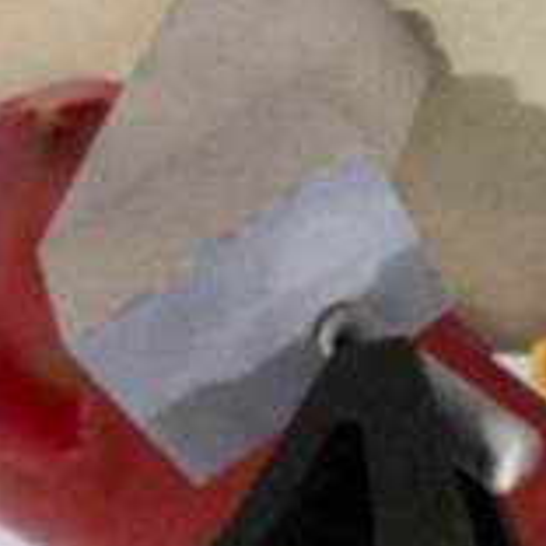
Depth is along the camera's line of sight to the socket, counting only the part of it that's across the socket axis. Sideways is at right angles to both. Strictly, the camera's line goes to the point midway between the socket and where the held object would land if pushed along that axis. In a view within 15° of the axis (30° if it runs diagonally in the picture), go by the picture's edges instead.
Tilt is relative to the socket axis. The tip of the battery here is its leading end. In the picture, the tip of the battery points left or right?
left
